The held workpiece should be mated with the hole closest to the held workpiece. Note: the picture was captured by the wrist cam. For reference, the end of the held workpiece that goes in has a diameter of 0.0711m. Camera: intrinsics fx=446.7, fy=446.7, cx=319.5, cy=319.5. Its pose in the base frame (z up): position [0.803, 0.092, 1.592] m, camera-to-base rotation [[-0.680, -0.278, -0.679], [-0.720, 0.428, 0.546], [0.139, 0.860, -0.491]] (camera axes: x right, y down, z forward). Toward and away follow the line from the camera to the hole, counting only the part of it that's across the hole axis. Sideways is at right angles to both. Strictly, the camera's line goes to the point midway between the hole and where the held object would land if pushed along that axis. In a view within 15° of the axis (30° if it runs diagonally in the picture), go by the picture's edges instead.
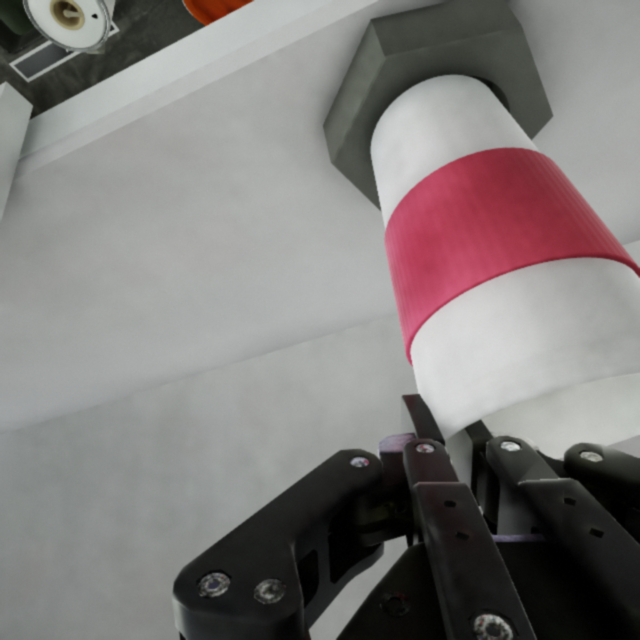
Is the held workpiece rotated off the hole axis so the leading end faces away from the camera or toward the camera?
away
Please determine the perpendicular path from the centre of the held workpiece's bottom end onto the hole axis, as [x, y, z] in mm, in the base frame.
[-7.8, -1.3, 0.0]
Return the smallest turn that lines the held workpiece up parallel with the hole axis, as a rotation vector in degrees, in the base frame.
[-2, -3, 0]
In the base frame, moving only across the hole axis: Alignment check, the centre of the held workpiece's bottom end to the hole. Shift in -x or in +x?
-x
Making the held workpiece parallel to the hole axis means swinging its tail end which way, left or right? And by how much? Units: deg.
left, 1 degree
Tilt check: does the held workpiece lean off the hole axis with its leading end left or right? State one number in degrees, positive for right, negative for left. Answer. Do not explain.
-1
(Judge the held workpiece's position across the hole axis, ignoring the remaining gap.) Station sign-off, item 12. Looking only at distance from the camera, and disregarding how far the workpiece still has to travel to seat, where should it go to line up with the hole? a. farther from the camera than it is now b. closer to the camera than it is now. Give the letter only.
a
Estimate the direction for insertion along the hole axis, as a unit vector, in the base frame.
[0.00, 0.00, -1.00]
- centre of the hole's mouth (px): (441, 140)
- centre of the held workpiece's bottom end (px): (433, 138)
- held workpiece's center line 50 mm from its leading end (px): (462, 203)
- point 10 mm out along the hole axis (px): (446, 153)
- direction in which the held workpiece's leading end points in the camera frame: [-0.13, -0.83, 0.54]
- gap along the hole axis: 3.4 mm
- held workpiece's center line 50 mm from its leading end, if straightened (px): (461, 207)
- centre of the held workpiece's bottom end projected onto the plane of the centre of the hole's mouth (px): (431, 134)
